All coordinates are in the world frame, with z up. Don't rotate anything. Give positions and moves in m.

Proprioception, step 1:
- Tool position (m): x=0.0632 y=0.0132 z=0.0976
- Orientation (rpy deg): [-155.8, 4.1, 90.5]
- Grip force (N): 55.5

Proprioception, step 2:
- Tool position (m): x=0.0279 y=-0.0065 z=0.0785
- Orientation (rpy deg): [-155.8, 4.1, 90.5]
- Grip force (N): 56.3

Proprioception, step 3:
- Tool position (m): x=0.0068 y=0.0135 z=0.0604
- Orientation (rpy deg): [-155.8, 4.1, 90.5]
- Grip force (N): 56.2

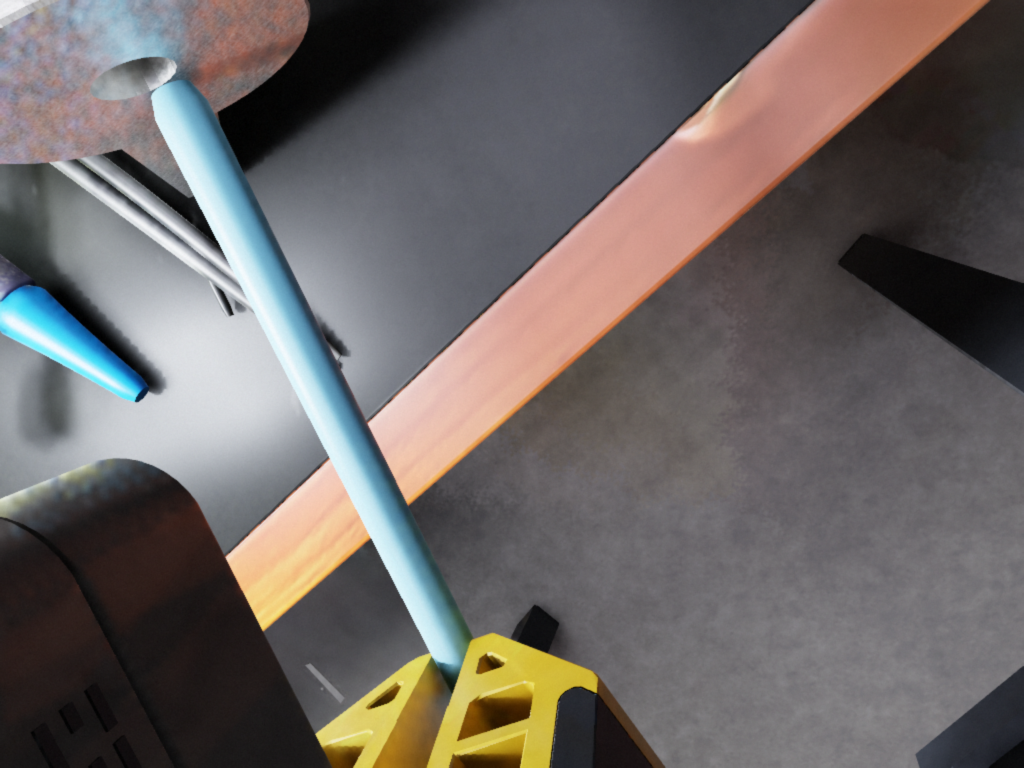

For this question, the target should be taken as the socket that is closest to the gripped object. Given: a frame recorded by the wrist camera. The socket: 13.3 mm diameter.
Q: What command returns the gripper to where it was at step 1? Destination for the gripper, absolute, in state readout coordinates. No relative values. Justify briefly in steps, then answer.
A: Now at x=0.0068 y=0.0135 z=0.0604
Move by x=0.0564 y=-0.0003 z=0.0372
x: 0.0068 + 0.0564 = 0.0632
y: 0.0135 - 0.0003 = 0.0132
z: 0.0604 + 0.0372 = 0.0976
Final answer: x=0.0632 y=0.0132 z=0.0976
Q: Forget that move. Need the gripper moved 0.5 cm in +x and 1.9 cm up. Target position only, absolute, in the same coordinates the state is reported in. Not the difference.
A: x=0.0118 y=0.0135 z=0.0794
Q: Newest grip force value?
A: 56.2 N
